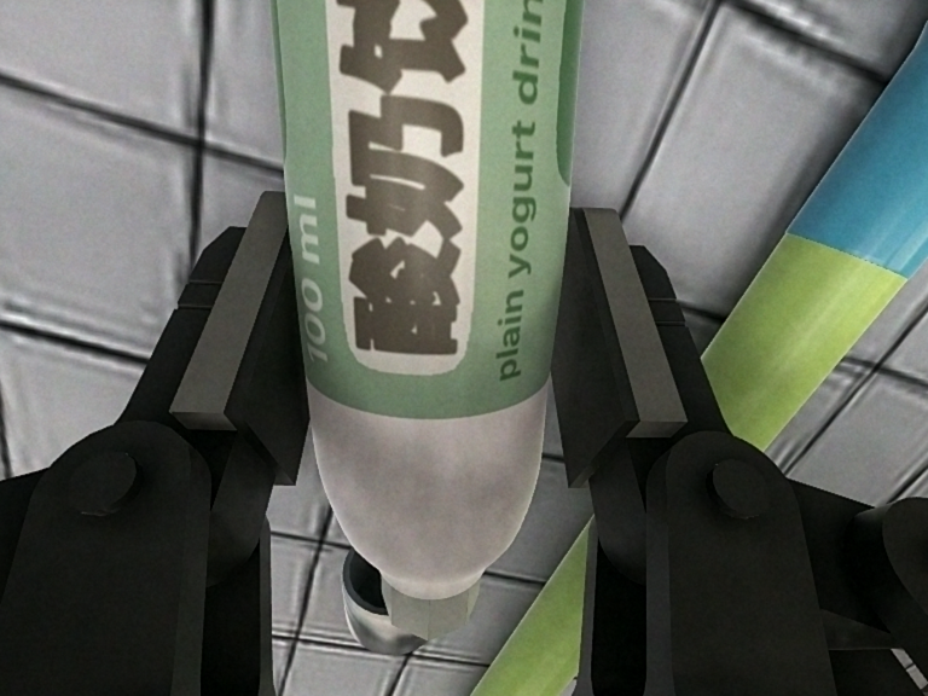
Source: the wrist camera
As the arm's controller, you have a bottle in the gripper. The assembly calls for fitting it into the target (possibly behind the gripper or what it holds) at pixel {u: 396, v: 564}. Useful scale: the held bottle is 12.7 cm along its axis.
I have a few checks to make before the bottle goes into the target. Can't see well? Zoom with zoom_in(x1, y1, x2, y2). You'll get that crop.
zoom_in(140, 126, 710, 696)
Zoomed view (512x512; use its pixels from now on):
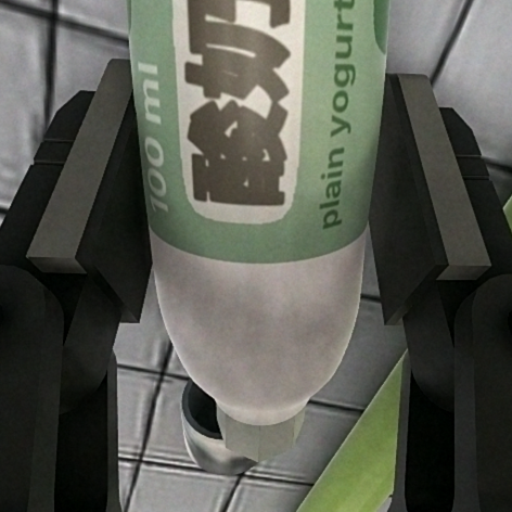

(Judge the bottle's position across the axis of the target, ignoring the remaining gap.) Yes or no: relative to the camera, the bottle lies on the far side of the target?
No

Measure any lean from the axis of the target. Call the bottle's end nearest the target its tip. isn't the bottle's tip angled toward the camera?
yes

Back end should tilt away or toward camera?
toward

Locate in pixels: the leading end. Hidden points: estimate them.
x=260, y=419

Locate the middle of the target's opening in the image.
x=230, y=394

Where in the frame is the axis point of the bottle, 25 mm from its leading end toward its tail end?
x=262, y=334

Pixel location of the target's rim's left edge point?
x=187, y=398

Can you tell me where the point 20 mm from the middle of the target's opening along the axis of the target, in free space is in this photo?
x=226, y=338

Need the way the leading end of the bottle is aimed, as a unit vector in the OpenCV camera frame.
[-0.04, 0.92, 0.39]

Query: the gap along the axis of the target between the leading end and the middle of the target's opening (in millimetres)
5.9

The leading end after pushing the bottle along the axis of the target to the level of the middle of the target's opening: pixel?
x=260, y=435
